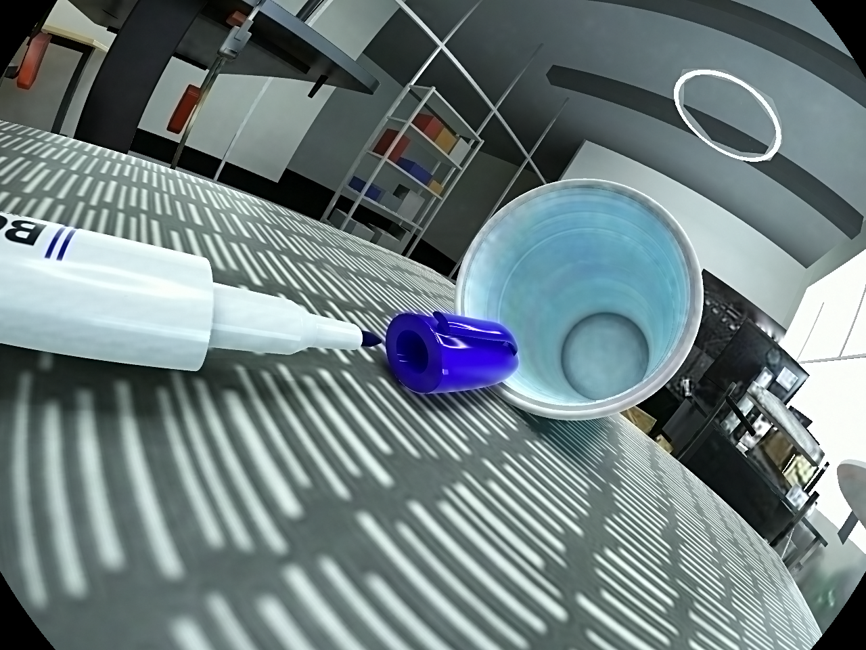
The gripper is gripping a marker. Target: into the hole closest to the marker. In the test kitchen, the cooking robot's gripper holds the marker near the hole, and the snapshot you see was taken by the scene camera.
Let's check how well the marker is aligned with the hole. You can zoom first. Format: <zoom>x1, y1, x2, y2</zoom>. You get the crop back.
<zoom>260, 250, 480, 470</zoom>
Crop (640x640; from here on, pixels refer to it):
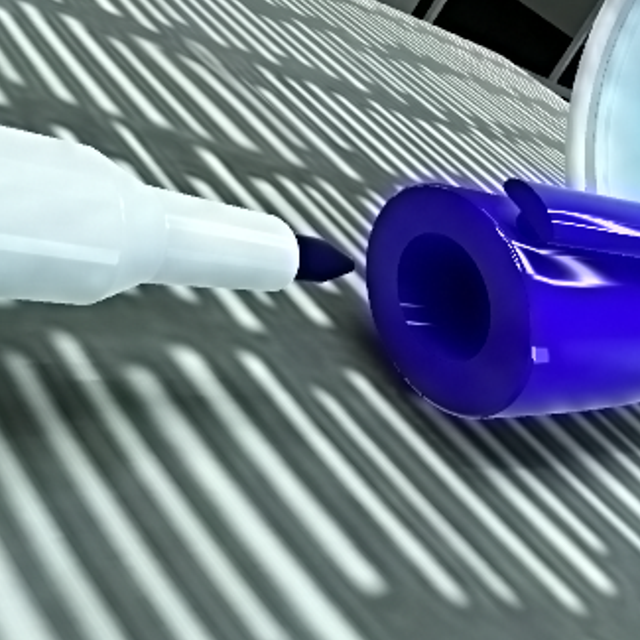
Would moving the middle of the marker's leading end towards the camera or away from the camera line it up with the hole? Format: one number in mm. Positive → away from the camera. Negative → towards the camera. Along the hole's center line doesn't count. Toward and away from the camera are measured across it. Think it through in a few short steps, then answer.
Leading end at (353, 265), hole at (443, 297)
Gap along the axis ≈ 13.2 mm
Pushed straight in, it lands at (472, 277)
Its miss has a component of 27.0 px towards the camera
Scale that way ≈ 9.09 px/mm
Offset = 27.0 / 9.09 = 3.0 mm
Final answer: 3.0
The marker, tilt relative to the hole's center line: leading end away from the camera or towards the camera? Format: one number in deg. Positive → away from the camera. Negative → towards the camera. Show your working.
If it were straight, the marker would be seen about 47° from end-on
It's seen about 45° from end-on
Its rear end leans 47 - 45 = 2° towards the camera, so its leading end points away from the camera
Final answer: 2
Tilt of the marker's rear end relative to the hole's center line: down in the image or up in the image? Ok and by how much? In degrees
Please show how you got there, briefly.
Leading end at (353, 265)
20 mm back along its center line: (115, 229)
If it were straight, that would be at (109, 237)
The difference has a component of 8.6 px up in the image
At about 17.04 px/mm, that's 8.6 / 17.04 = 0.5 mm
Its rear end leans asin(0.5 / 20) = 1° that way, so its leading end points down in the image
Final answer: Up, 1°
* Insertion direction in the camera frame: [0.62, 0.11, 0.78]
